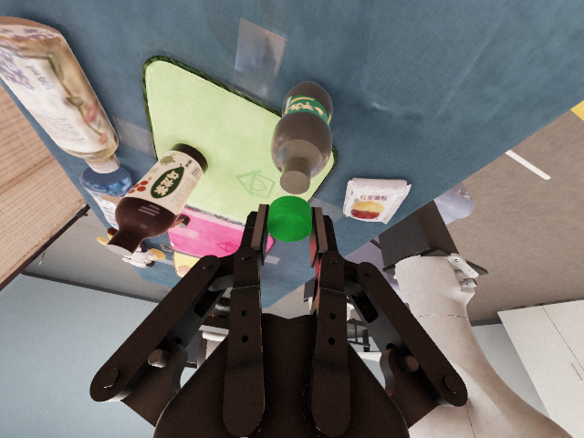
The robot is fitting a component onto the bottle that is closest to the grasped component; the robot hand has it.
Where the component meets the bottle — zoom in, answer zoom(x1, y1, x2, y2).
zoom(220, 130, 330, 240)
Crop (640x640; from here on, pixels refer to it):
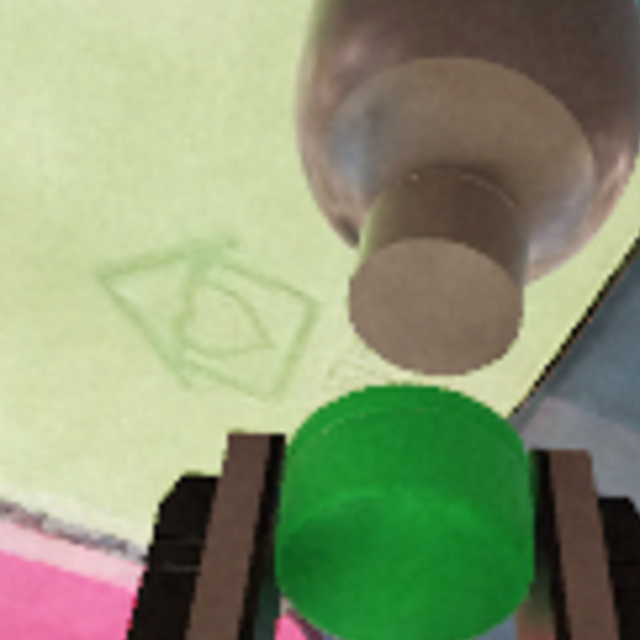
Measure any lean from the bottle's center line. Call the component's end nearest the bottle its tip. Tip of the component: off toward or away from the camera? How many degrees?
Away, 4°
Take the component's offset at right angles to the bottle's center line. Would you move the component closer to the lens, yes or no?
No
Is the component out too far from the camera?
No
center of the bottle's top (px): (434, 312)
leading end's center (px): (407, 472)
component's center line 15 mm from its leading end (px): (404, 565)
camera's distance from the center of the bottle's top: 16.1 cm
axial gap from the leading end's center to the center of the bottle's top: 32 mm
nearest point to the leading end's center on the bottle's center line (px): (405, 481)
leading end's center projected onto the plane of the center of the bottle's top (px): (436, 303)
